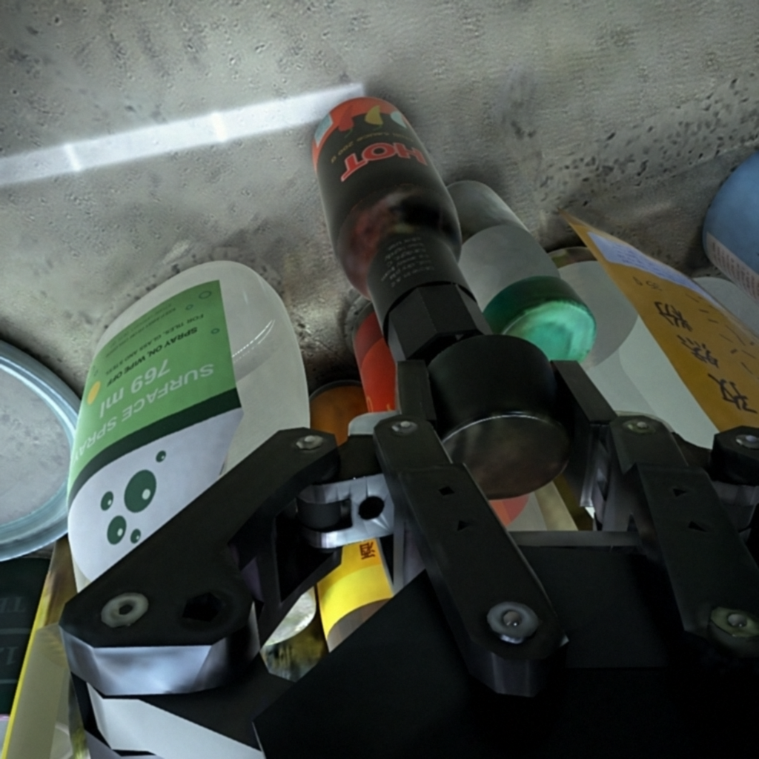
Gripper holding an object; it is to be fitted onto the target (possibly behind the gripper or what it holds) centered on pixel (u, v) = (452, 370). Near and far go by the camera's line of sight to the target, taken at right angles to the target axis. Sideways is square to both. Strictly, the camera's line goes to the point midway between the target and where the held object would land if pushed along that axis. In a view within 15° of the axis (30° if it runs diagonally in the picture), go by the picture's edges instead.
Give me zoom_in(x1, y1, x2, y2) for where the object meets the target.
zoom_in(350, 250, 600, 500)
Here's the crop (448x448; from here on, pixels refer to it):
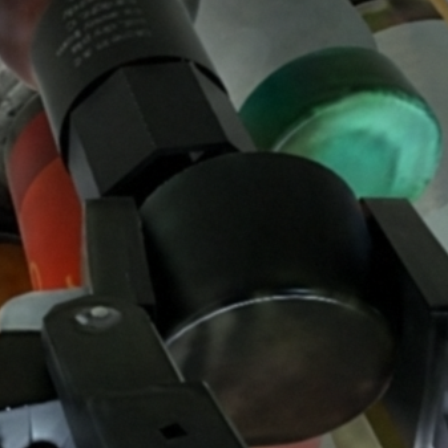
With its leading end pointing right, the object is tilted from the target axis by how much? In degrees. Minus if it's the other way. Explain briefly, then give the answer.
Leading end at (243, 239)
20 mm back along its center line: (265, 344)
If it were straight, that would be at (291, 337)
The difference has a component of 26.3 px left
At about 7.61 px/mm, that's 26.3 / 7.61 = 3.5 mm
Its back end leans asin(3.5 / 20) = 10° that way, so its leading end points right
Answer: 10
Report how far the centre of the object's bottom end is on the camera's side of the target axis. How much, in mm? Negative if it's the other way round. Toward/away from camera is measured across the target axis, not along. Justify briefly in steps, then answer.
Leading end at (243, 239), target at (183, 215)
Gap along the axis ≈ 11.0 mm
Pushed straight on, it lands at (220, 192)
Its miss has a component of 5.6 px towards the camera
Scale that way ≈ 4.7 px/mm
Offset = 5.6 / 4.7 = 1.2 mm
Answer: 1.2
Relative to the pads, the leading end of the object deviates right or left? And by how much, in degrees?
left, 1 degree
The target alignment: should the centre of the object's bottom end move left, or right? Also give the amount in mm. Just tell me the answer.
left, 6.6 mm
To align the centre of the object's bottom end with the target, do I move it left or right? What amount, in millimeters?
left, 6.6 mm
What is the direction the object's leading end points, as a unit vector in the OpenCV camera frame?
[-0.03, -0.70, 0.72]
